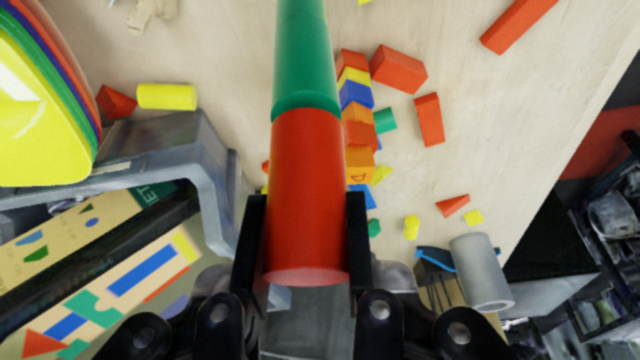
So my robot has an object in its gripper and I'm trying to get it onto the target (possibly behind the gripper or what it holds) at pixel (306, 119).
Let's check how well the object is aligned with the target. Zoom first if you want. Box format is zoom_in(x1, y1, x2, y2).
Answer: zoom_in(150, 10, 470, 330)
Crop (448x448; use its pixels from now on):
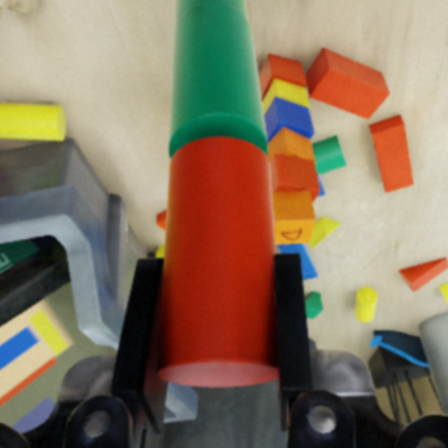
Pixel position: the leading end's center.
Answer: [220, 168]
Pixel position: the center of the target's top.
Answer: [218, 153]
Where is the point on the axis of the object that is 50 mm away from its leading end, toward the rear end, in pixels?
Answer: [219, 335]
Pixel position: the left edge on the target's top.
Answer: [168, 156]
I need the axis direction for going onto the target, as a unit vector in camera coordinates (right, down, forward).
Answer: [-0.06, -0.81, 0.59]
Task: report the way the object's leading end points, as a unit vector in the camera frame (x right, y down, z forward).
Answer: [-0.02, -0.88, 0.47]
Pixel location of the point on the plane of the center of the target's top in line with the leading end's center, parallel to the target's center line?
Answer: [219, 158]
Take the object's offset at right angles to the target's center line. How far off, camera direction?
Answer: 2 mm too far from the camera.
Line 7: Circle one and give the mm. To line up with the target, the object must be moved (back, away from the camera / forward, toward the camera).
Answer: Forward, toward the camera, 2 mm
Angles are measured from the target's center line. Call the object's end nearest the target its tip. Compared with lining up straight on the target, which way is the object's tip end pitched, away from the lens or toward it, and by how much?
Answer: Toward the lens, 8°
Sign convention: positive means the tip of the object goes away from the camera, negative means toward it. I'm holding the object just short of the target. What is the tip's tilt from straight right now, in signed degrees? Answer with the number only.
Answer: -8
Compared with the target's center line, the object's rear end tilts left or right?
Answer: Left
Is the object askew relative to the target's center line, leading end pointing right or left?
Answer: Right
